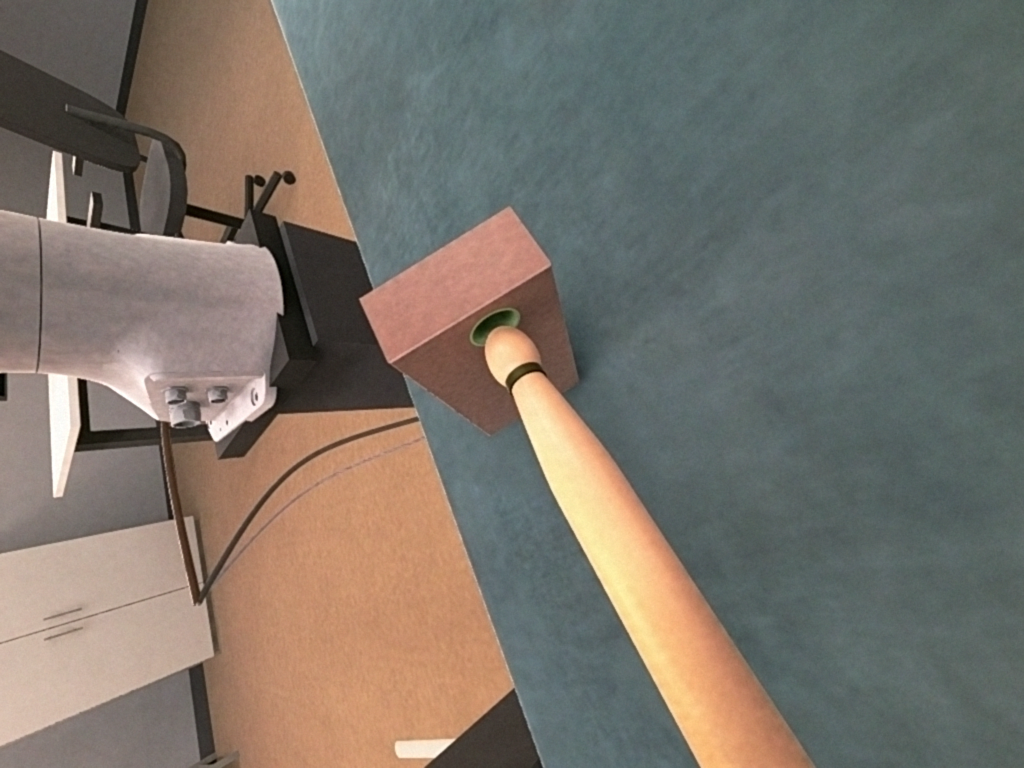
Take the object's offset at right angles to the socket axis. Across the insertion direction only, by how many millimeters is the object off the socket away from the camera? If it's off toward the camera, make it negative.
+2 mm
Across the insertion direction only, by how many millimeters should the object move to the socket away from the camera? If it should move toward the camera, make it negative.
-2 mm
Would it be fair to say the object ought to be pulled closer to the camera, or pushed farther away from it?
pulled
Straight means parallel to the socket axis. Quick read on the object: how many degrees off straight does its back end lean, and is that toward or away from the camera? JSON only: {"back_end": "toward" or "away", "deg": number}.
{"back_end": "toward", "deg": 11.2}
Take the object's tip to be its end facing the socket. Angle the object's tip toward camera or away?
toward
